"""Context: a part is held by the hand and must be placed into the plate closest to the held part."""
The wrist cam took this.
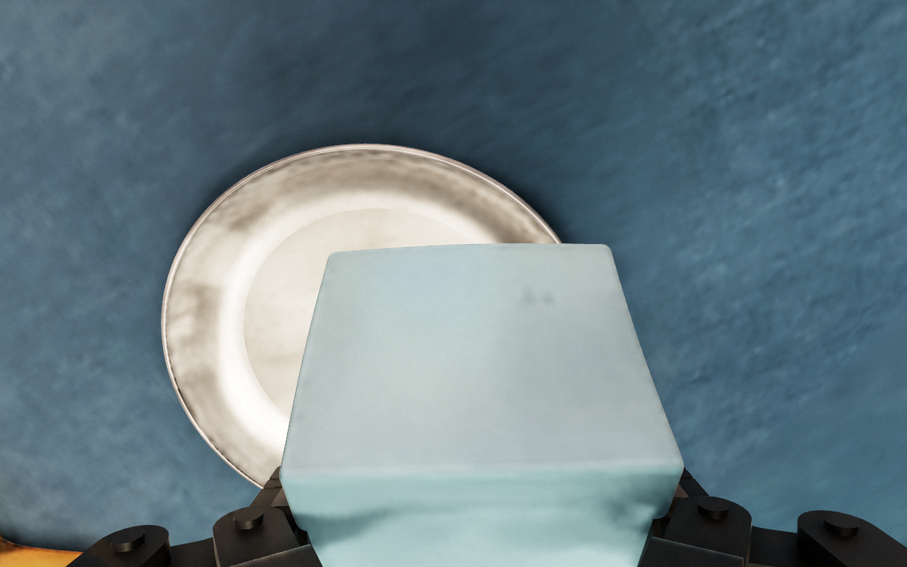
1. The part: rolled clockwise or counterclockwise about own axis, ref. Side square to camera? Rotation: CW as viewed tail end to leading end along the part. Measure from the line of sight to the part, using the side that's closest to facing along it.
Clockwise
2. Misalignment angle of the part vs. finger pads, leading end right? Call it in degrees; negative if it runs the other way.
-1
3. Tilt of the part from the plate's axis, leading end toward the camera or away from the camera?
Toward
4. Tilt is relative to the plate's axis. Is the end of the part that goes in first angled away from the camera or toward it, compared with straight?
toward
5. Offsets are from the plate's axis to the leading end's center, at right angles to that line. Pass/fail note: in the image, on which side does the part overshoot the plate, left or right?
Right
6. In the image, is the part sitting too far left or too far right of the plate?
Right
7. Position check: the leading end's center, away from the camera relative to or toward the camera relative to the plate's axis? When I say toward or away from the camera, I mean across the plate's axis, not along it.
Toward
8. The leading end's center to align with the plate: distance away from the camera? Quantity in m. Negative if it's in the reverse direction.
0.0190
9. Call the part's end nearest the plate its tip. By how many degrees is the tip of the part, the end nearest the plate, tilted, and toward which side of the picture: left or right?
4° to the left
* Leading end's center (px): [473, 339]
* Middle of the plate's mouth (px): [378, 362]
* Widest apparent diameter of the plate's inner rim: 426 px
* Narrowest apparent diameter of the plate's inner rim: 366 px
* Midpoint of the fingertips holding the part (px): [475, 472]
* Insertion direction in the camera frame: [0.02, -0.40, 0.92]
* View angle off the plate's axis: 32°
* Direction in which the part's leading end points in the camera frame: [-0.02, -0.63, 0.78]
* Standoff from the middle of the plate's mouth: 0.0117 m
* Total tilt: 16°
